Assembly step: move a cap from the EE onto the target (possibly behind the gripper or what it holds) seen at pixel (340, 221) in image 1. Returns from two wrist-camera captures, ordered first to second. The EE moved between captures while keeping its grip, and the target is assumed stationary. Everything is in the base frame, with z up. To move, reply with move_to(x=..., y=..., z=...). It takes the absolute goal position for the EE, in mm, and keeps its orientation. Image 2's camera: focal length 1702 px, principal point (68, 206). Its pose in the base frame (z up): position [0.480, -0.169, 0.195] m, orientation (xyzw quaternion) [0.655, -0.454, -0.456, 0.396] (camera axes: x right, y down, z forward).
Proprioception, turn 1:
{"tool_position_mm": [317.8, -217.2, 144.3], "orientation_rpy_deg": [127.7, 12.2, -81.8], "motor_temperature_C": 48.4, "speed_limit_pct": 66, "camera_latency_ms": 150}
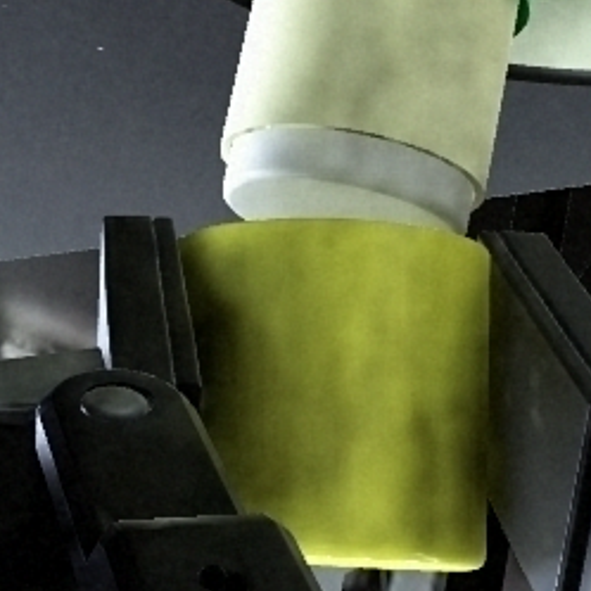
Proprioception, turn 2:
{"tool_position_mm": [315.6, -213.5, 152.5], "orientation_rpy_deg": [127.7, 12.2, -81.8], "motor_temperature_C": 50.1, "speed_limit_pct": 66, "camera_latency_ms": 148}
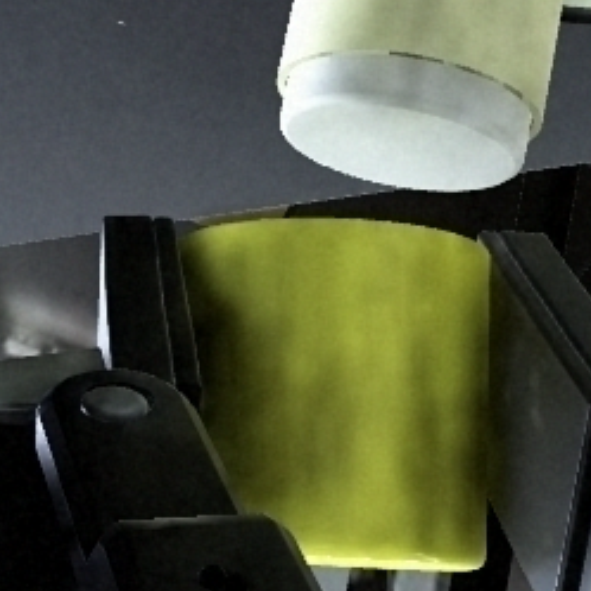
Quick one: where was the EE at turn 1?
[317.8, -217.2, 144.3]

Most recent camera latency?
148 ms
